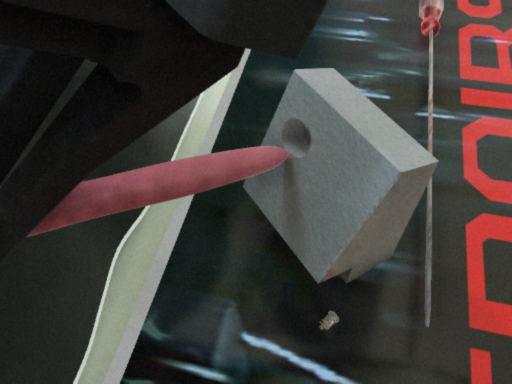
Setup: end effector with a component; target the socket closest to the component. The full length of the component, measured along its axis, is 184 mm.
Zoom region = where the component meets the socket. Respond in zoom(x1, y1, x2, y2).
zoom(200, 100, 320, 220)
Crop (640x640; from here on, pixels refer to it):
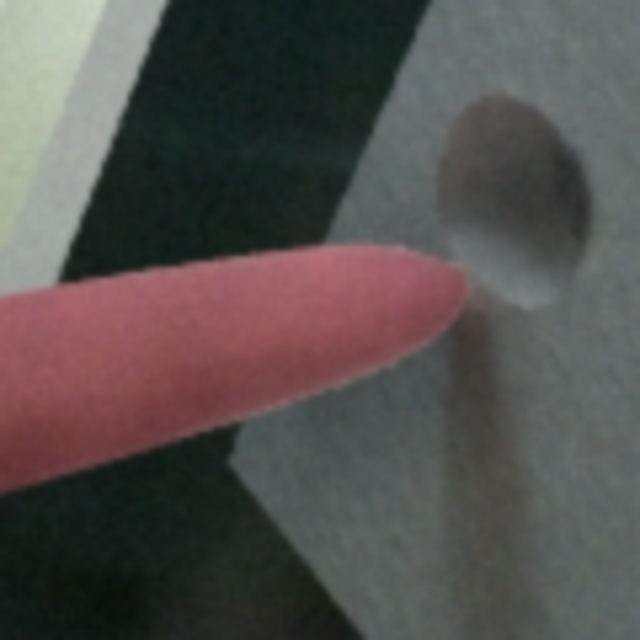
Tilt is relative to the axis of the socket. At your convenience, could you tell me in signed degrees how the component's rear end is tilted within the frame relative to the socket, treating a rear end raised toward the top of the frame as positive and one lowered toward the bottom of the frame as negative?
-2°
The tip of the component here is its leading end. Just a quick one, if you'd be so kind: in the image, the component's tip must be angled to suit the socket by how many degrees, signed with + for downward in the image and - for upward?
+2°
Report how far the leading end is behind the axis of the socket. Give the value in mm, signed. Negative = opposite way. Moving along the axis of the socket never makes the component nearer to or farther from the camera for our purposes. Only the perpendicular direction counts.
5
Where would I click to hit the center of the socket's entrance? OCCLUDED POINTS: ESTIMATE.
(511, 201)
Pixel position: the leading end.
(457, 284)
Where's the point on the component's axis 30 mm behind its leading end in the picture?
(88, 373)
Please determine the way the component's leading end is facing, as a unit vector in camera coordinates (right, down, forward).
[0.79, -0.23, 0.57]
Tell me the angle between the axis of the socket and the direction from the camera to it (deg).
46 degrees
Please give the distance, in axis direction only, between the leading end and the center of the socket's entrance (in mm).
1 mm
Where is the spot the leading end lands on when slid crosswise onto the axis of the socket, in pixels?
(496, 203)
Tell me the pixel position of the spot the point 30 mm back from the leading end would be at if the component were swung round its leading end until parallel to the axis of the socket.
(95, 354)
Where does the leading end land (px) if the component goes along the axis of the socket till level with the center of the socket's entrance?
(471, 281)
